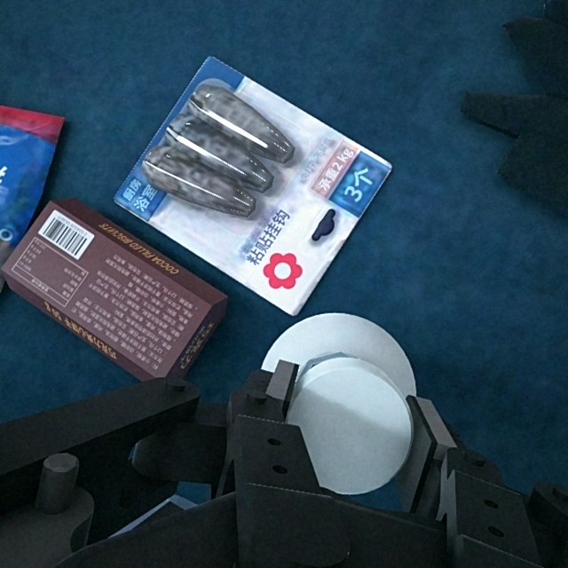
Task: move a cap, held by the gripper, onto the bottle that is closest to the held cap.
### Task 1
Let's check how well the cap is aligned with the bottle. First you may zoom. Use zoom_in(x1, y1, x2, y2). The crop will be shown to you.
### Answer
zoom_in(220, 300, 430, 510)
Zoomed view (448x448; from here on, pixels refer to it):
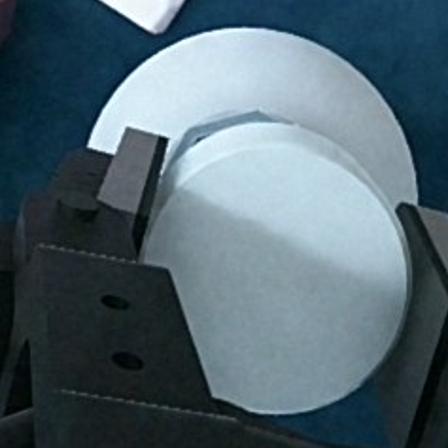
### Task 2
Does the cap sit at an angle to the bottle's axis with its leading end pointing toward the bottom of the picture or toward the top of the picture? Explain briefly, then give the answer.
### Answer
Leading end at x=267, y=246
10 mm back along its center line: x=270, y=263
If it were straight, that would be at x=268, y=251
The difference has a component of 11.7 px toward the bottom of the picture
At about 7.55 px/mm, that's 11.7 / 7.55 = 1.5 mm
Its rear end leans asin(1.5 / 10) = 9° that way, so its leading end points toward the top of the picture
Final answer: up
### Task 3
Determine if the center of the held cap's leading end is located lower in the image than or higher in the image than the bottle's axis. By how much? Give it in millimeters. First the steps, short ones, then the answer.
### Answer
Leading end at x=267, y=246, bottle at x=247, y=205
Gap along the axis ≈ 13.6 mm
Pushed straight on, it lands at x=265, y=240
Its miss has a component of 34.4 px toward the bottom of the picture
Scale that way ≈ 6.46 px/mm
Offset = 34.4 / 6.46 = 5.3 mm
Final answer: 5.3 mm lower
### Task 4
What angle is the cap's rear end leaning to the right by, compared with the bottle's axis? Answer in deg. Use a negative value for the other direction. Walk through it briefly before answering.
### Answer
Leading end at x=267, y=246
10 mm back along its center line: x=270, y=263
If it were straight, that would be at x=268, y=251
The difference has a component of 1.9 px to the right
At about 7.36 px/mm, that's 1.9 / 7.36 = 0.3 mm
Its rear end leans asin(0.3 / 10) = 2° that way, so its leading end points to the left
Final answer: 2
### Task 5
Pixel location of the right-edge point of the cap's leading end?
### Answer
x=392, y=246
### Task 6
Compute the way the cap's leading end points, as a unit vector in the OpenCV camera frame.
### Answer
[0.07, 0.03, 1.00]
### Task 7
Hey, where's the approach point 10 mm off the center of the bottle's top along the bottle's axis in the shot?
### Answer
x=247, y=207
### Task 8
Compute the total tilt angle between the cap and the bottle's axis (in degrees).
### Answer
9
